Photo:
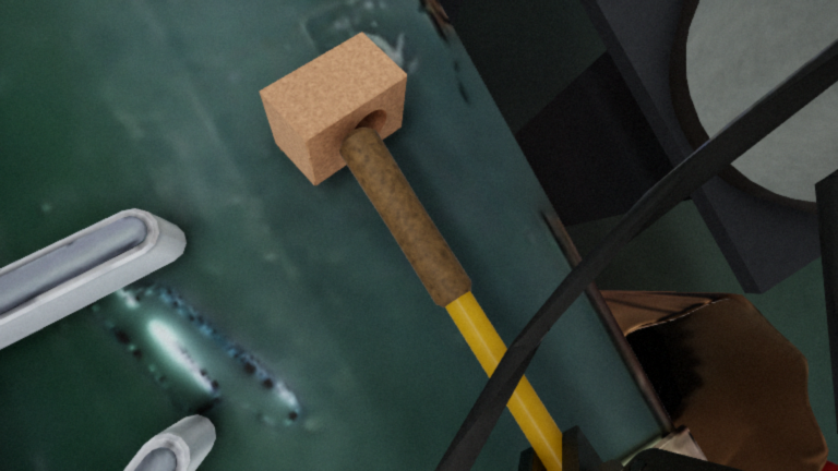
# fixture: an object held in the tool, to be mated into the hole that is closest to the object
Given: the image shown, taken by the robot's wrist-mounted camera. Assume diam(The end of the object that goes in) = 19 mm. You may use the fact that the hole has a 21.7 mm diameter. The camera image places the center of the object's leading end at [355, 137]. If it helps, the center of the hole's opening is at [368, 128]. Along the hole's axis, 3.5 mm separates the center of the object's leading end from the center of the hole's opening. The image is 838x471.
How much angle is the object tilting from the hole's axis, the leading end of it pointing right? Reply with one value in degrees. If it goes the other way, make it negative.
10

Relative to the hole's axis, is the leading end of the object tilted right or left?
Right

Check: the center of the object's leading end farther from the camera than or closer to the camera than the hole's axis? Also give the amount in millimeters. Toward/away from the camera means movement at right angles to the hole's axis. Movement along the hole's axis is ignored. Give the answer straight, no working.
Closer, 10.2 mm

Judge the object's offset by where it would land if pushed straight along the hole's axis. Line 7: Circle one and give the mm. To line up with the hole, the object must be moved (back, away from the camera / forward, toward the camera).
Back, away from the camera, 10.2 mm
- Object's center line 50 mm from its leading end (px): [415, 231]
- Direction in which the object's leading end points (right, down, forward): [-0.53, -0.82, 0.20]
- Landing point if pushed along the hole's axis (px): [350, 132]
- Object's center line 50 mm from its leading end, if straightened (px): [432, 217]
